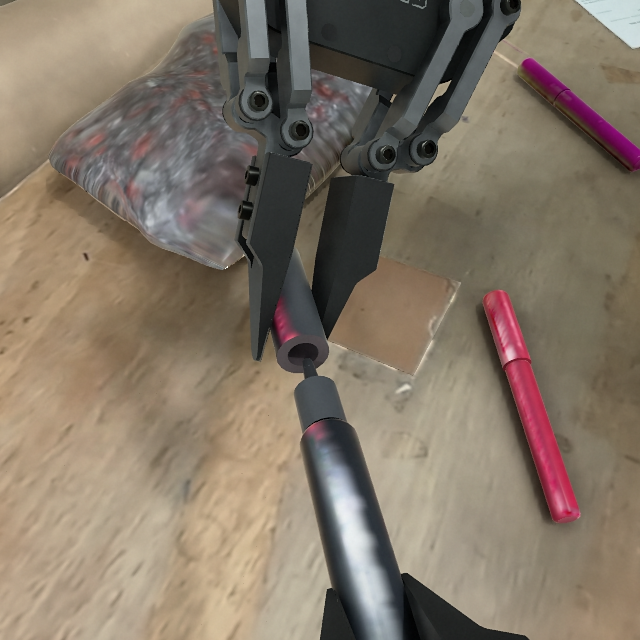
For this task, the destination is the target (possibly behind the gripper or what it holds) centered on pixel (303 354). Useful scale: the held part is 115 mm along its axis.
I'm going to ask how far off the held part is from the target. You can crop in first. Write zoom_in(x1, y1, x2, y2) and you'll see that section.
zoom_in(210, 330, 370, 490)
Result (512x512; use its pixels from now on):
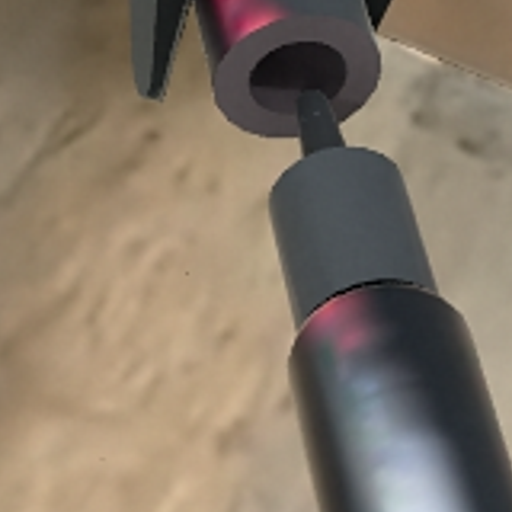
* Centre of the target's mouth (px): (298, 78)
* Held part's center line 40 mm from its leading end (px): (406, 459)
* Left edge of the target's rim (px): (248, 91)
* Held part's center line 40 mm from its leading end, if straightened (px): (413, 477)
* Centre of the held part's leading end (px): (310, 100)
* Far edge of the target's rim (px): (307, 112)
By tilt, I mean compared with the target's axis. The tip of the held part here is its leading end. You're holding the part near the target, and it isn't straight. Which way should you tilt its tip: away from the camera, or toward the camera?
toward
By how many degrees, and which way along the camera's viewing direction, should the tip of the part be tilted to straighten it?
3.4° toward the camera
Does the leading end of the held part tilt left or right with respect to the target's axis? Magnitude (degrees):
Right, 0.2°
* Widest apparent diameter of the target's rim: 102 px
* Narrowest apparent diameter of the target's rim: 71 px
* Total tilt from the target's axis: 3.4°
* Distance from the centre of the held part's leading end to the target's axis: 0.5 mm
